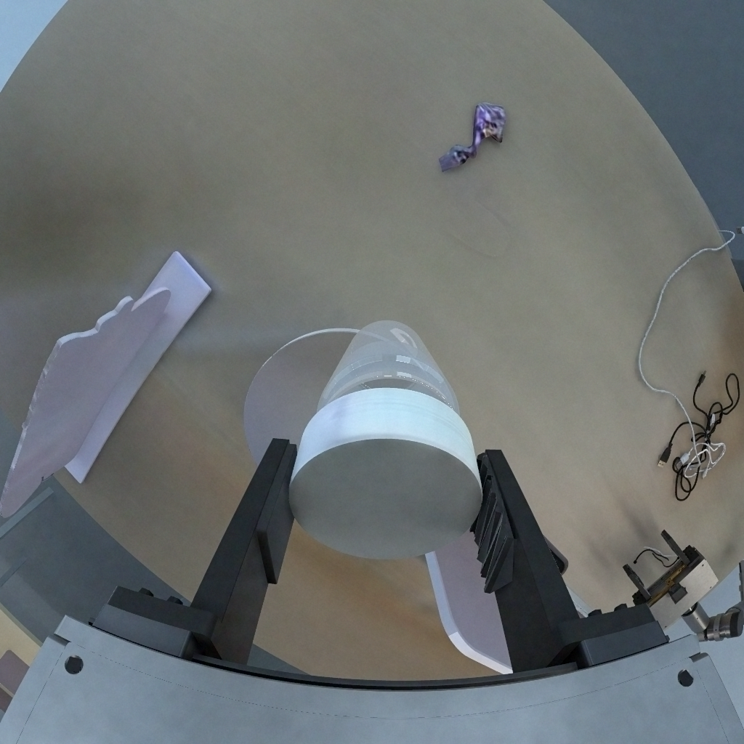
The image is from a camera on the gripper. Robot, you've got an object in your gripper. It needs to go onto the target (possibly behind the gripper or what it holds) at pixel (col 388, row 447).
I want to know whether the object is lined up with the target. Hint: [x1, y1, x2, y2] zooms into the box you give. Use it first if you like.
[230, 300, 530, 600]
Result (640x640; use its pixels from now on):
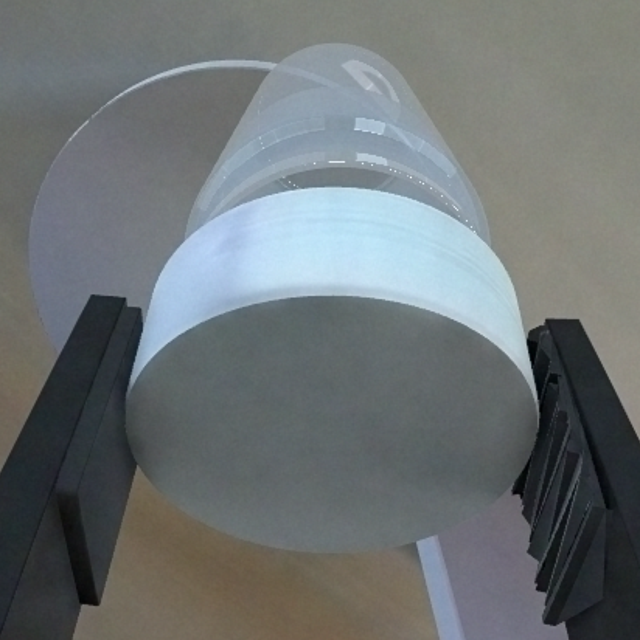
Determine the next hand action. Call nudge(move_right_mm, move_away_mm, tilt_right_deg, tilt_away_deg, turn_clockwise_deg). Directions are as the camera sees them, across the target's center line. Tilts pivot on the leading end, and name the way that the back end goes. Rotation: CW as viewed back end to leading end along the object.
nudge(1.1, 0.5, 2, -15, 0)
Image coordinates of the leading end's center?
(334, 339)
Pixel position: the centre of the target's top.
(339, 313)
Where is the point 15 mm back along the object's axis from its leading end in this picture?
(333, 398)
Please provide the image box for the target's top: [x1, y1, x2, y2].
[179, 160, 496, 441]
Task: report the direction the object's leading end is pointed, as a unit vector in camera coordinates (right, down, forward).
[0.04, -0.52, 0.86]
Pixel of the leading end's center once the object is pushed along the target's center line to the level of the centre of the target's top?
(333, 311)
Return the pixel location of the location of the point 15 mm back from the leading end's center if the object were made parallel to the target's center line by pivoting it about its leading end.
(335, 381)
